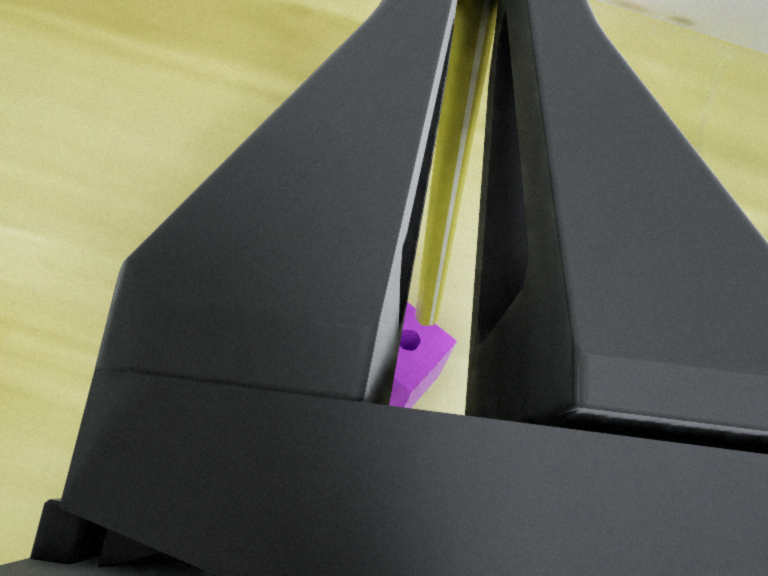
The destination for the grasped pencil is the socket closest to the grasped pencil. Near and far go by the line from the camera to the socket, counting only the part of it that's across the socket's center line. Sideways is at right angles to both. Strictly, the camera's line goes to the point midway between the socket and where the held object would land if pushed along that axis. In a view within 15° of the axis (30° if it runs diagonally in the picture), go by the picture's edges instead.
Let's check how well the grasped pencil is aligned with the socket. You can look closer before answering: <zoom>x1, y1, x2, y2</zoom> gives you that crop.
<zoom>360, 240, 530, 410</zoom>
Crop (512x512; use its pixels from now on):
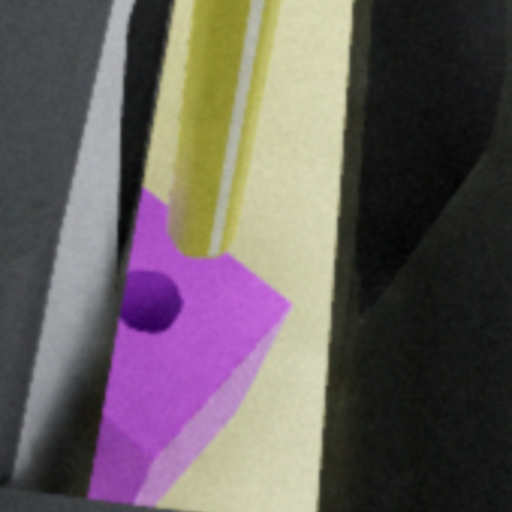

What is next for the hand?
Swing the grasped pencil's rear end 5.8° right and 4.9° to the far side, pivoting on its leading end. Shift the grasped pencil 2.9 mm left and 4.3 mm to the far side. Then push it straight in.

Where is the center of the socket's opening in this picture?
(146, 300)

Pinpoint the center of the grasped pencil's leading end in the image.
(201, 228)

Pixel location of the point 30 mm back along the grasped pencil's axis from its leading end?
(224, 85)

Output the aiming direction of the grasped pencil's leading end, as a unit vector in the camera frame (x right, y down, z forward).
[-0.01, 0.49, 0.87]

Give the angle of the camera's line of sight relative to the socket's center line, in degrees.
28.7°

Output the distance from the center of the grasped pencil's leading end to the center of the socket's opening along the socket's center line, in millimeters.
27.3 mm

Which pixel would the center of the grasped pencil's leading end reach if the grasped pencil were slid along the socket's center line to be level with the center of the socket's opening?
(157, 338)

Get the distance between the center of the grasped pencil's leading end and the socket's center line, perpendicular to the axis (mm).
5.2 mm
